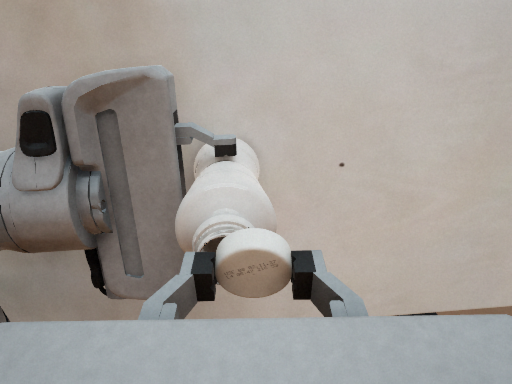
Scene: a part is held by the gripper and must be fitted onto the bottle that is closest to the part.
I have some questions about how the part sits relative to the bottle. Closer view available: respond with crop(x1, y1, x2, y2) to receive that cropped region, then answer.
crop(140, 140, 360, 360)
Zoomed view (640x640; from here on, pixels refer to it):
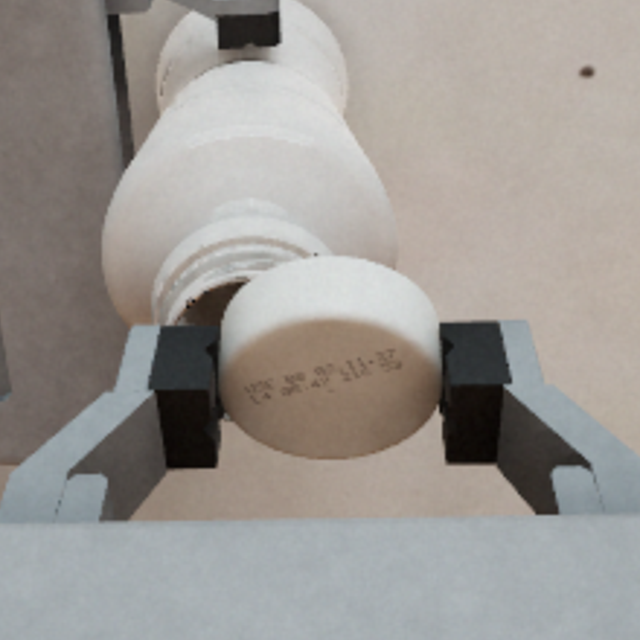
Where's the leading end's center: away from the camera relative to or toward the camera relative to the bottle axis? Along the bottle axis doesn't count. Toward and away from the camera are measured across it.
Toward
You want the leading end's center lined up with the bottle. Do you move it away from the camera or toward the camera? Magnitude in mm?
Away, 8.4 mm
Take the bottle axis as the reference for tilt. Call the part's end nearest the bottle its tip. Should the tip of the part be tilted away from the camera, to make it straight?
Yes
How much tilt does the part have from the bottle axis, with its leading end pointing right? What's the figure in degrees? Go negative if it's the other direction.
5
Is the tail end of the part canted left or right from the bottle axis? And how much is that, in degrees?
Left, 5°
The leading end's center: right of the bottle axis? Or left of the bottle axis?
Right
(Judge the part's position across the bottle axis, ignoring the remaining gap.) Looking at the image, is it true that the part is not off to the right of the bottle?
No
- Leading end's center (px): [330, 335]
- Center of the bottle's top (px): [251, 352]
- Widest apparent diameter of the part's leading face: 218 px
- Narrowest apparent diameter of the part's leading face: 152 px
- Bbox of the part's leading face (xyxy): [221, 254, 438, 407]
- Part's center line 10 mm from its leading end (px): [330, 379]
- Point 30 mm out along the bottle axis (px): [250, 454]
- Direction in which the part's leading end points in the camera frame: [-0.01, -0.59, 0.81]
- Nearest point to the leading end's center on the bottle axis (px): [251, 382]
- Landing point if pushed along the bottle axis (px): [326, 307]
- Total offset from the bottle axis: 16.9 mm
